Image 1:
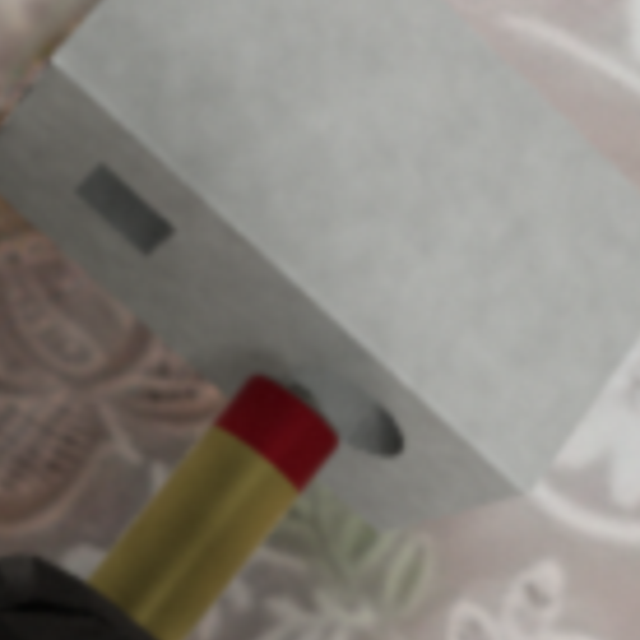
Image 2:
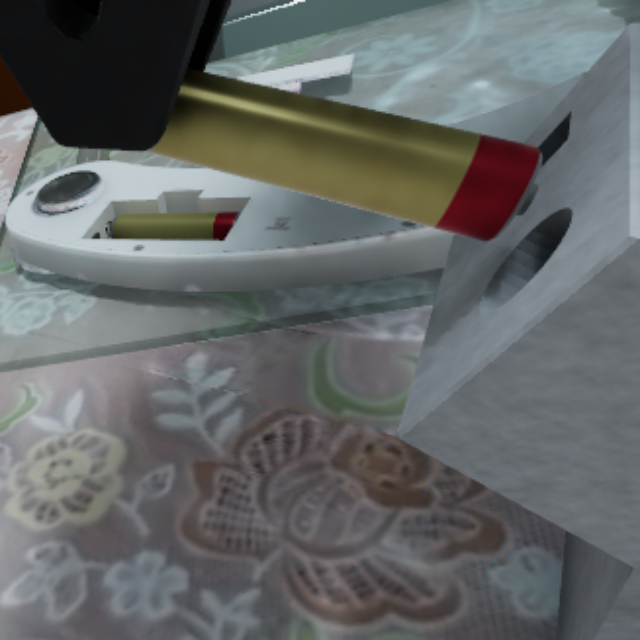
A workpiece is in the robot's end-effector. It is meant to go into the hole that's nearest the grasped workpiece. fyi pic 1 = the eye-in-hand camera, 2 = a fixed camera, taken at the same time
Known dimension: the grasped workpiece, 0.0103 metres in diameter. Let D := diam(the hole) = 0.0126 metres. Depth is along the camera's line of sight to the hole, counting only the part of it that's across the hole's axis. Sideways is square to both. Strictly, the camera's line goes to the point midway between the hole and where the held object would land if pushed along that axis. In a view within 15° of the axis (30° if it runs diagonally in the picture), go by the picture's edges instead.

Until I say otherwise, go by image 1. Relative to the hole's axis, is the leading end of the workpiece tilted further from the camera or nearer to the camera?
nearer

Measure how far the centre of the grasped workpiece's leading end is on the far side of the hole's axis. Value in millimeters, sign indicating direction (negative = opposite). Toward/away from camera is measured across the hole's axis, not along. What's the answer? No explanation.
-5

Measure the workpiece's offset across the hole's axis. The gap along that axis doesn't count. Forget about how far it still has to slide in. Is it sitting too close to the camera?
Yes

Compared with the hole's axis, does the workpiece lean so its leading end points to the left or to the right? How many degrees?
right, 1°

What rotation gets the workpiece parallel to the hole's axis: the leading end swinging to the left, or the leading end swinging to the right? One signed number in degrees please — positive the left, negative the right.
1

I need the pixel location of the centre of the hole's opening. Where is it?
[346, 411]

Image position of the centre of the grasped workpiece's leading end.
[306, 394]

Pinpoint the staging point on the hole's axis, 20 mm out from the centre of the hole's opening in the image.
[222, 575]

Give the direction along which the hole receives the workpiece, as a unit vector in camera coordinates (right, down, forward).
[0.58, -0.76, 0.30]

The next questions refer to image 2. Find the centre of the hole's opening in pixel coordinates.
[523, 262]

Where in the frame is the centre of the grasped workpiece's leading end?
[529, 200]

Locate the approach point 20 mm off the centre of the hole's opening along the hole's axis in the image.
[360, 181]

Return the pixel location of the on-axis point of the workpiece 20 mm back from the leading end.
[347, 155]

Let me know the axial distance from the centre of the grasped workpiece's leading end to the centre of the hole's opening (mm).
3 mm

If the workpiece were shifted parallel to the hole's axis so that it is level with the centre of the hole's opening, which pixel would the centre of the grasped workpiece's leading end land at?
[555, 213]

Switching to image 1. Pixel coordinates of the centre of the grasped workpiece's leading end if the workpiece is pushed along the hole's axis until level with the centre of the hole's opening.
[326, 369]

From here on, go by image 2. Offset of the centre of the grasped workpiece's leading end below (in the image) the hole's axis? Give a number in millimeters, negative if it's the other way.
-5
